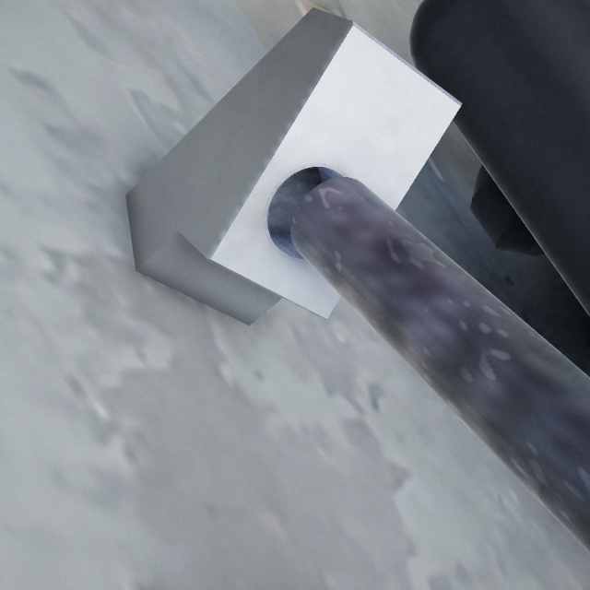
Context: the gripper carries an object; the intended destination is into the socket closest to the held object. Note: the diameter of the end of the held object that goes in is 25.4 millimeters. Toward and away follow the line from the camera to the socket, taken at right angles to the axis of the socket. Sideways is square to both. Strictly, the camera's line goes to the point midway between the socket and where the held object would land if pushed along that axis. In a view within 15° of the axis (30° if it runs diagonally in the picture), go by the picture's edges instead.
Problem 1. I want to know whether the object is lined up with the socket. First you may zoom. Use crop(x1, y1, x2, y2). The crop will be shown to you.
crop(200, 100, 520, 420)
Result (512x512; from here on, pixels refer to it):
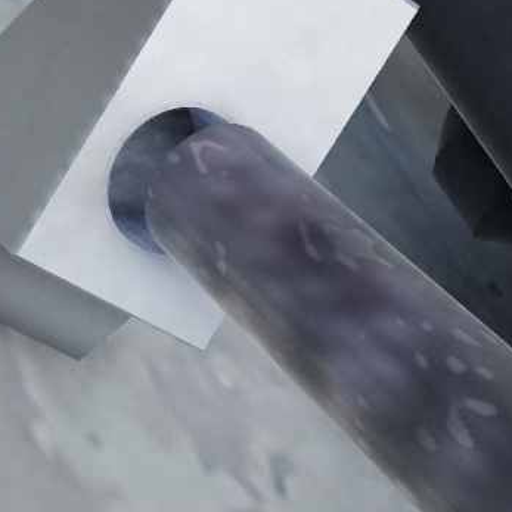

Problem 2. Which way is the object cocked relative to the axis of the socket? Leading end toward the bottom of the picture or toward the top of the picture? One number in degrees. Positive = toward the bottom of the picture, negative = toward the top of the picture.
-6

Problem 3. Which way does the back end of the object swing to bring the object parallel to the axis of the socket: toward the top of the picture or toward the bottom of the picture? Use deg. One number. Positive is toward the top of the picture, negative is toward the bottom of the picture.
6

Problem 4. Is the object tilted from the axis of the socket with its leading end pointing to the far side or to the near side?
Near side

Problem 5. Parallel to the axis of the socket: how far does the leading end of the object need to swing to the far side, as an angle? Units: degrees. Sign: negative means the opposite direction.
8

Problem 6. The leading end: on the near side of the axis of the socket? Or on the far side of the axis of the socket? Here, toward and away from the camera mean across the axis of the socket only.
Far side

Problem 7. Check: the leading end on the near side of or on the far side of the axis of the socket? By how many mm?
Far side, 4.5 mm

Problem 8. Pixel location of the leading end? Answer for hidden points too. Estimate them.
x=209, y=189

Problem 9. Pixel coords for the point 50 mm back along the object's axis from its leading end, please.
x=375, y=346

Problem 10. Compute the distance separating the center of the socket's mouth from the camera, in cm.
28.2 cm

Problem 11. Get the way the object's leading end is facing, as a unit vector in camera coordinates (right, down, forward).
[-0.46, -0.52, 0.72]

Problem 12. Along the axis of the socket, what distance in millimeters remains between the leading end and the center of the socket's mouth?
2.4 mm

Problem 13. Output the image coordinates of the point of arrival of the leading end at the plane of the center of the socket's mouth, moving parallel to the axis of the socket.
x=203, y=185

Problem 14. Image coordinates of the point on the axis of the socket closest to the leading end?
x=184, y=186

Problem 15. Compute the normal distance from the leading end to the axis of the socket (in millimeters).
4.9 mm
